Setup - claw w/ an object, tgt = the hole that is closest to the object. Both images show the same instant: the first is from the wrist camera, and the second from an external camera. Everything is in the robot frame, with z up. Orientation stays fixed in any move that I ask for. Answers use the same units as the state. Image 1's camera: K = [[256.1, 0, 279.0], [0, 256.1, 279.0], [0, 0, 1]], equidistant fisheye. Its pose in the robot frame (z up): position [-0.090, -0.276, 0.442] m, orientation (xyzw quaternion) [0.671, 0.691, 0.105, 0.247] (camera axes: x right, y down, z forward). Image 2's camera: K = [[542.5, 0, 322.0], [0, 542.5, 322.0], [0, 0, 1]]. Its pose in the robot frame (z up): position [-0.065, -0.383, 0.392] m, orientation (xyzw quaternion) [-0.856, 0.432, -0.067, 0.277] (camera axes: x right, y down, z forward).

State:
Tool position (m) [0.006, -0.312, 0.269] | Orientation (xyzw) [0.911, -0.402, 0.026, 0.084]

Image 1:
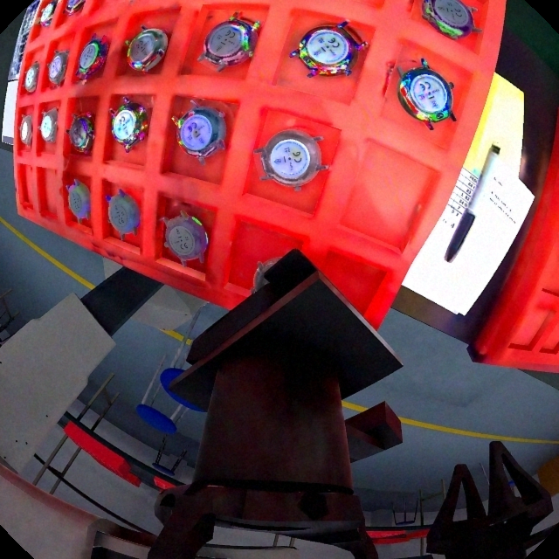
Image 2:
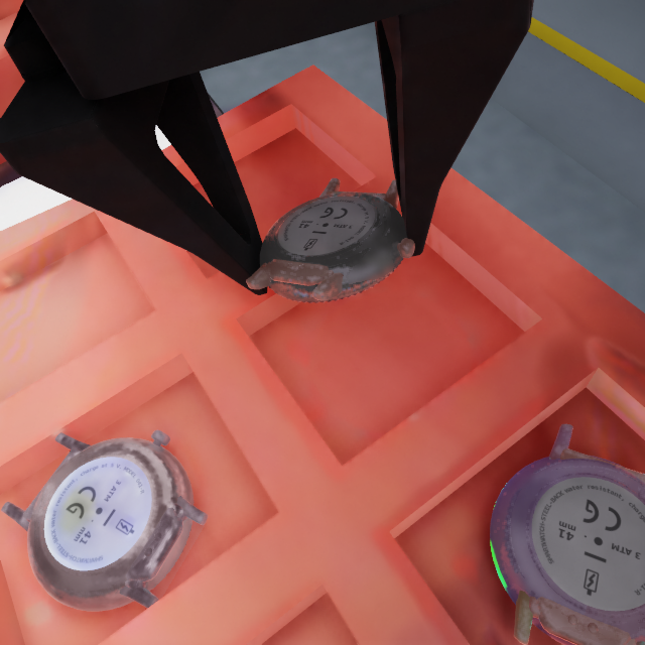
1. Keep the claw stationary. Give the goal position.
[0.006, -0.312, 0.269]

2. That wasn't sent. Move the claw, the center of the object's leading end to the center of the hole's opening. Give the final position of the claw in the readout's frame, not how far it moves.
[0.001, -0.331, 0.259]
